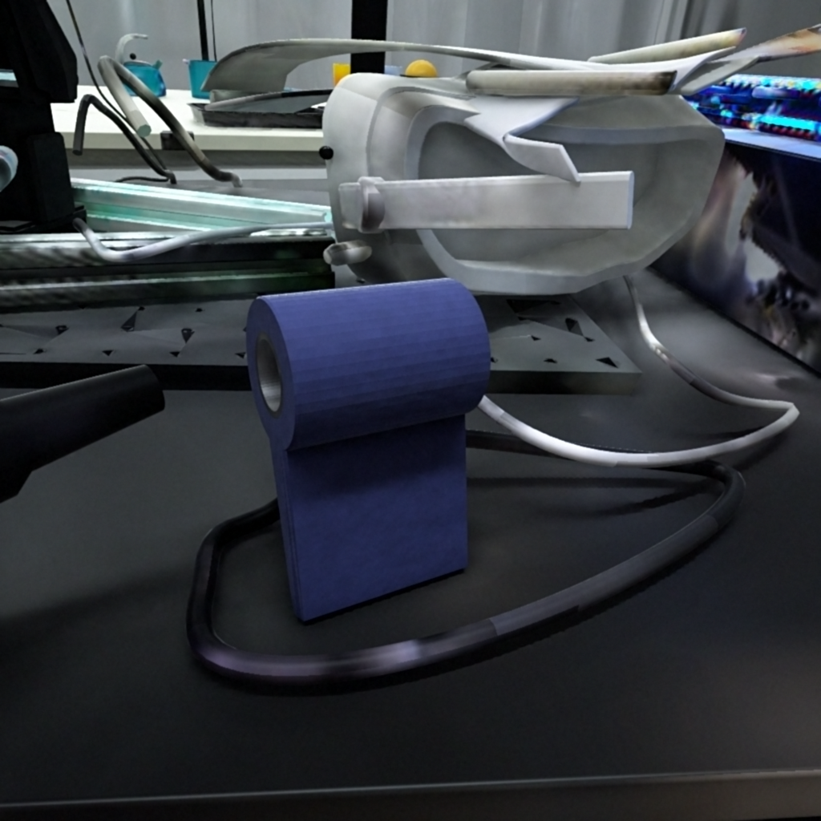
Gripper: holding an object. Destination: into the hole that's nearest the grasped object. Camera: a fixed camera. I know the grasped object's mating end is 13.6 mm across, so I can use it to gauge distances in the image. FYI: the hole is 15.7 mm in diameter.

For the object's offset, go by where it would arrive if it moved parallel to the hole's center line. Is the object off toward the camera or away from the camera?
away from the camera

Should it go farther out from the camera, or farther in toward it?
Farther in toward the camera, 3.0 mm.

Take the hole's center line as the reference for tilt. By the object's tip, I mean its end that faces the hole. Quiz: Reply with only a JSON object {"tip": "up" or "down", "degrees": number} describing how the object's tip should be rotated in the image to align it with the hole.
{"tip": "down", "degrees": 12}

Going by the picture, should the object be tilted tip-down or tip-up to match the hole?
tip-down

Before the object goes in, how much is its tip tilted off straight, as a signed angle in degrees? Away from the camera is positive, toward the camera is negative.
+11°
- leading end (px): (153, 387)
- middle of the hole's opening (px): (268, 375)
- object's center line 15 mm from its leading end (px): (78, 415)
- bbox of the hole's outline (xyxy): [257, 338, 280, 411]
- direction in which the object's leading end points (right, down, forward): [0.72, -0.37, 0.59]
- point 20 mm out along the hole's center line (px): (172, 390)
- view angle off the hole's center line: 74 degrees
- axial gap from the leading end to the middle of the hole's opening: 23.2 mm
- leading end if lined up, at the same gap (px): (155, 392)
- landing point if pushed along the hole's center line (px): (264, 371)
